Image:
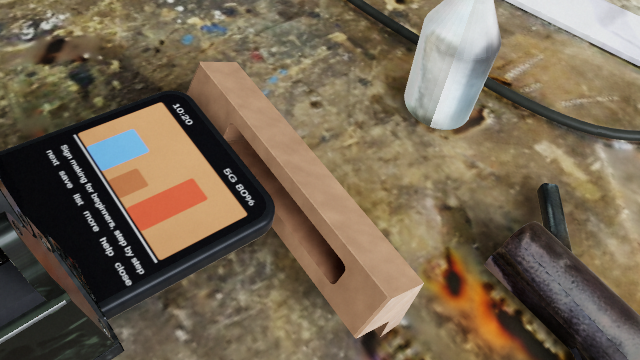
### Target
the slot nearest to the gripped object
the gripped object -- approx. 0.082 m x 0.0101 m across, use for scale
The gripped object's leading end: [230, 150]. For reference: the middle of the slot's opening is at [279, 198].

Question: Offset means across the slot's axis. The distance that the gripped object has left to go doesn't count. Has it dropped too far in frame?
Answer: No

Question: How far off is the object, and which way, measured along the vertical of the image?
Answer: 23.0 mm toward the top
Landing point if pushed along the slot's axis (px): [236, 149]

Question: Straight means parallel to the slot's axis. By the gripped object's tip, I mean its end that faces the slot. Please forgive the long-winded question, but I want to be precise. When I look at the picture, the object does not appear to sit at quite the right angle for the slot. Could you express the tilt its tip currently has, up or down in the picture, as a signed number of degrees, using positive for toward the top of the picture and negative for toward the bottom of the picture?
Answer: +15°

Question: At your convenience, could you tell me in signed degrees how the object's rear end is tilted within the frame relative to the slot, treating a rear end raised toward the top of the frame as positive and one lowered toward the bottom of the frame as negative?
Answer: -15°
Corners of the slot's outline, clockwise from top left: [231, 120], [347, 267], [333, 286], [221, 140]
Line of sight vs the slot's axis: 48°
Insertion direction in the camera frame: [0.67, -0.13, 0.73]
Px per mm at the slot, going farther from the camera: 1.7

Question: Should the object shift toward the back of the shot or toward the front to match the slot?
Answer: Toward the front

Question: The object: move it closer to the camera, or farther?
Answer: Closer

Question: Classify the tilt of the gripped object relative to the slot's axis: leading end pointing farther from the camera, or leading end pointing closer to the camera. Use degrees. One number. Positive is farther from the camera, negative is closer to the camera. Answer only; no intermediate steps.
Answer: -17
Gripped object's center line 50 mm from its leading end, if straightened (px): [121, 163]
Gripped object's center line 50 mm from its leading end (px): [118, 200]
